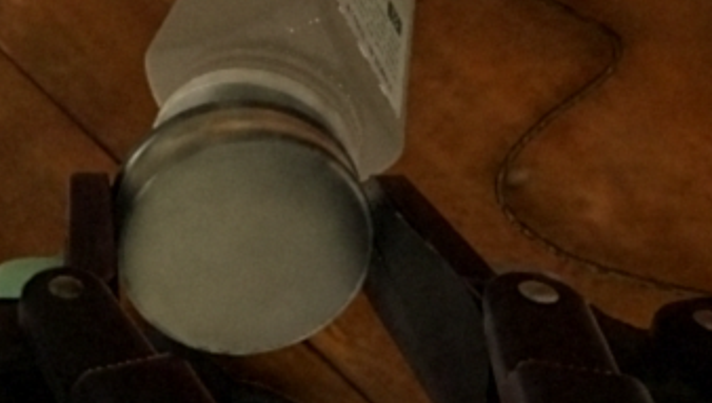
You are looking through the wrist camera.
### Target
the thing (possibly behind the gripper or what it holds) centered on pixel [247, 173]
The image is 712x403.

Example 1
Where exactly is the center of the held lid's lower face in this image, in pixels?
(234, 211)
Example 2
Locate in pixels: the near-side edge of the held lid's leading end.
(260, 97)
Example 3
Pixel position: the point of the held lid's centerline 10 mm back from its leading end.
(244, 246)
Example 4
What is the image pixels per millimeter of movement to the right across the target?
5.6
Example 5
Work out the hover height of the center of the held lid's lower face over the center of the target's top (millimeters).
11.6 mm
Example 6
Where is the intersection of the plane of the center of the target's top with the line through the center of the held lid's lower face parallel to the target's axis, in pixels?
(245, 173)
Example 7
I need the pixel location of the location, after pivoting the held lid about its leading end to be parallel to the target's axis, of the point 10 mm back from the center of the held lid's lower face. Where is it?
(222, 249)
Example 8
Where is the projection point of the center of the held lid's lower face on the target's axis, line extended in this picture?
(236, 212)
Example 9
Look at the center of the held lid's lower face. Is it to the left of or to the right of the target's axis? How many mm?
Left, 0.4 mm
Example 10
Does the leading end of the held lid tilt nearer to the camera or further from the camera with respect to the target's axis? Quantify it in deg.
Further, 10°
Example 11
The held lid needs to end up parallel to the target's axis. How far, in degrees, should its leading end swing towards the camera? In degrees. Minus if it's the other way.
10
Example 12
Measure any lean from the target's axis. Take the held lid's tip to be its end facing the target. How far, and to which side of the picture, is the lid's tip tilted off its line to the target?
19° to the left
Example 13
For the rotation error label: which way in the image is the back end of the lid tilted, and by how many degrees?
Right, 19°
